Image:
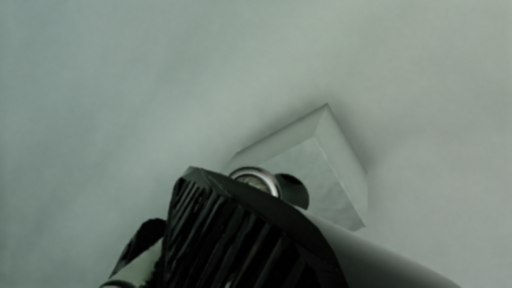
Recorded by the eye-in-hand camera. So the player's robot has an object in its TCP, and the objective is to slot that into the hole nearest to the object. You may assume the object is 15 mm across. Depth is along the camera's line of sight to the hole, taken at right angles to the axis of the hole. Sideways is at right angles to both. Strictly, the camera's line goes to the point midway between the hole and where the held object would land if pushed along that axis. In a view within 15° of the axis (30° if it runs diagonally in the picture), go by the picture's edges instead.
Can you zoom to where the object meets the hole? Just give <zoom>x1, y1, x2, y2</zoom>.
<zoom>160, 70, 350, 260</zoom>
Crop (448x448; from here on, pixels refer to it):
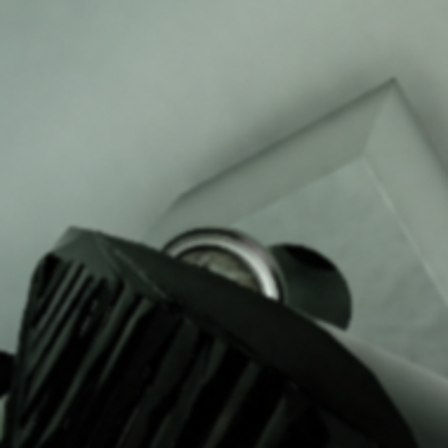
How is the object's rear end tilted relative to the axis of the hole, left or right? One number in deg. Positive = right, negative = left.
-6
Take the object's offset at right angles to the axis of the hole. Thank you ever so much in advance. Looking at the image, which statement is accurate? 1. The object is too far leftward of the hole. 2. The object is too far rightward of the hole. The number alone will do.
1
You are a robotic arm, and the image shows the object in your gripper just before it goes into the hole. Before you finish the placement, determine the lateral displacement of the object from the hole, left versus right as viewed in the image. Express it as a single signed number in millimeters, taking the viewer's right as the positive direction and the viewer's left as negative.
-8 mm
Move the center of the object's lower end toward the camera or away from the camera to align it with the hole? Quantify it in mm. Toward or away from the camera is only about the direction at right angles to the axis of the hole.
away, 7 mm
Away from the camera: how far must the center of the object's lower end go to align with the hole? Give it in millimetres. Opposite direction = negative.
+7
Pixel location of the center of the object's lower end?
(219, 292)
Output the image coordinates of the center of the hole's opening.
(289, 302)
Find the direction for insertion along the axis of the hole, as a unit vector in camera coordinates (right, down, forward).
[0.24, -0.29, 0.93]
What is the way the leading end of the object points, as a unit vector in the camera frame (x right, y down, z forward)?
[0.32, -0.20, 0.93]
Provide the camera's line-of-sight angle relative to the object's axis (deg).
27°
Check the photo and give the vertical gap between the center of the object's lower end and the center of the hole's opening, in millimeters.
21 mm
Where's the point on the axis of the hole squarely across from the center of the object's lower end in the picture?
(254, 381)
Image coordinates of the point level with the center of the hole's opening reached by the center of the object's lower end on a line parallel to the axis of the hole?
(260, 226)
